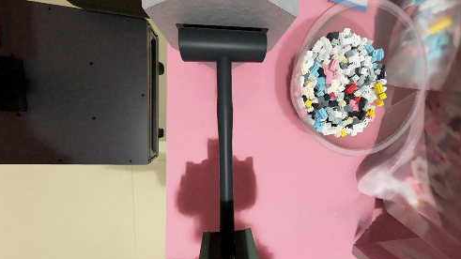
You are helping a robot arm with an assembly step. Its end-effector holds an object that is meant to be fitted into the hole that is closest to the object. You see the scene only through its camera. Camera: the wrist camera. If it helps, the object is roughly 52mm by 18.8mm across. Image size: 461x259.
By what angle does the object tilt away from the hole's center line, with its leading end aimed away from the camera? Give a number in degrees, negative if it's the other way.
-0.6
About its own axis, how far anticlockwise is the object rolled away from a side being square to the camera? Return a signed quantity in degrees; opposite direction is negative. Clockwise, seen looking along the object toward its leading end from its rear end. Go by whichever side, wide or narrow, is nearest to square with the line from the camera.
-1.9
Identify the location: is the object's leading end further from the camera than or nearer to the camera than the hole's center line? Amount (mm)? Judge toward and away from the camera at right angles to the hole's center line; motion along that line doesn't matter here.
nearer, 7.1 mm
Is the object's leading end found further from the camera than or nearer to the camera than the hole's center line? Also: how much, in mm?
nearer, 7.1 mm
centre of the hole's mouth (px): (223, 35)
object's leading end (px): (223, 30)
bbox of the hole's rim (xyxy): [174, 23, 269, 44]
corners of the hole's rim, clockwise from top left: (174, 23), (269, 27), (260, 44), (184, 41)
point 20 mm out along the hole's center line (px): (223, 66)
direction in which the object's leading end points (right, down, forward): [-0.01, -0.99, -0.14]
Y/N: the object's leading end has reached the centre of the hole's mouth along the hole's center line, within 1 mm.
yes
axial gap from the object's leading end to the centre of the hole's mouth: 0.7 mm
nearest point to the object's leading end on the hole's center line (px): (223, 36)
